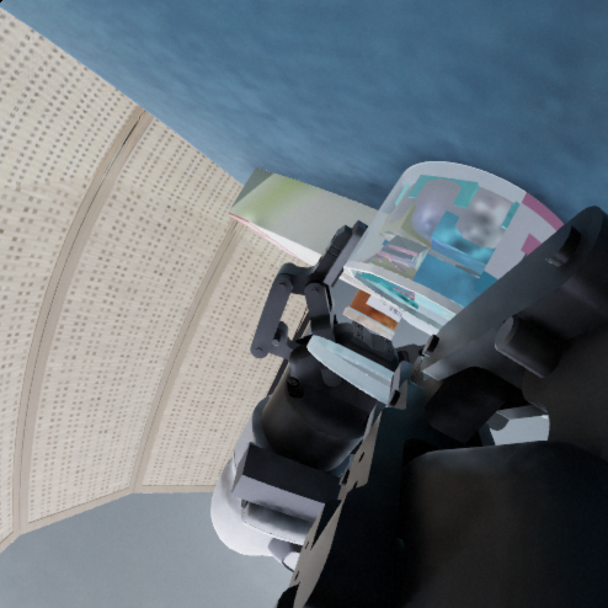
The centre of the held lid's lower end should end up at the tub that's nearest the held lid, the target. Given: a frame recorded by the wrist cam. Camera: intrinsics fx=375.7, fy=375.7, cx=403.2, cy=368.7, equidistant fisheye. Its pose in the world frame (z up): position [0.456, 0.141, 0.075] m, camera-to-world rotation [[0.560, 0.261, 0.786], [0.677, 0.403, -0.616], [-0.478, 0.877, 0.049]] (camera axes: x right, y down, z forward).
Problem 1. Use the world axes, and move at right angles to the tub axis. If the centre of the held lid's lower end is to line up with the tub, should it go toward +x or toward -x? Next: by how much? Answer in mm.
9.6 mm -x

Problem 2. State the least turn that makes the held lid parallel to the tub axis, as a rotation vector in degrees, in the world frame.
[0, 1, 0]

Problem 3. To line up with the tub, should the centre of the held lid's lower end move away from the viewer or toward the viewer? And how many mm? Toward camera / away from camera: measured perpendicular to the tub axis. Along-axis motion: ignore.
Hard to tell from this view: probably between 19.0 mm toward and 4.0 mm away. I'd look again from closer, or from another side.

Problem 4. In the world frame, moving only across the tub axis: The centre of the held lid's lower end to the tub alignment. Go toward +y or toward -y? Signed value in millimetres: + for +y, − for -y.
5.1

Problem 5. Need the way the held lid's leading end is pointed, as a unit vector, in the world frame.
[0.01, 0.00, -1.00]

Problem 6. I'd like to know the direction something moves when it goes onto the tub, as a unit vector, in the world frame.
[0.00, 0.00, -1.00]

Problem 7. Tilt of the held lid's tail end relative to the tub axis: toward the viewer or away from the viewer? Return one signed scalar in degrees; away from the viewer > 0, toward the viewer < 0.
-1

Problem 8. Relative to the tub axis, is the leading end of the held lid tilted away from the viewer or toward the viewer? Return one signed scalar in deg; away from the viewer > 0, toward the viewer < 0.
1

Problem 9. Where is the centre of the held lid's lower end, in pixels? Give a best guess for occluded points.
(404, 384)

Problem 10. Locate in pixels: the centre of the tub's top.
(436, 319)

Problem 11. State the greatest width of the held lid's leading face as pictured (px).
208

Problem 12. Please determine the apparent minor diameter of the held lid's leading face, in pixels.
16

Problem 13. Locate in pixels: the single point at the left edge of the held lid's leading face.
(316, 335)

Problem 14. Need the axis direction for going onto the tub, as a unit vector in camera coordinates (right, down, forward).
[0.48, -0.88, -0.05]

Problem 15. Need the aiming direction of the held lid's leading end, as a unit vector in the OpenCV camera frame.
[0.48, -0.87, -0.04]

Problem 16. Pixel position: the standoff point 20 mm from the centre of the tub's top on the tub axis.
(415, 356)

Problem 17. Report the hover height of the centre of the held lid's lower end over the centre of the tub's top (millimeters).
34.8

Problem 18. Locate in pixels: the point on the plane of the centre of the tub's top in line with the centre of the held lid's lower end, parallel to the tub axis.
(438, 323)

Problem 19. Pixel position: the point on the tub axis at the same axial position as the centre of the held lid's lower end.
(400, 384)
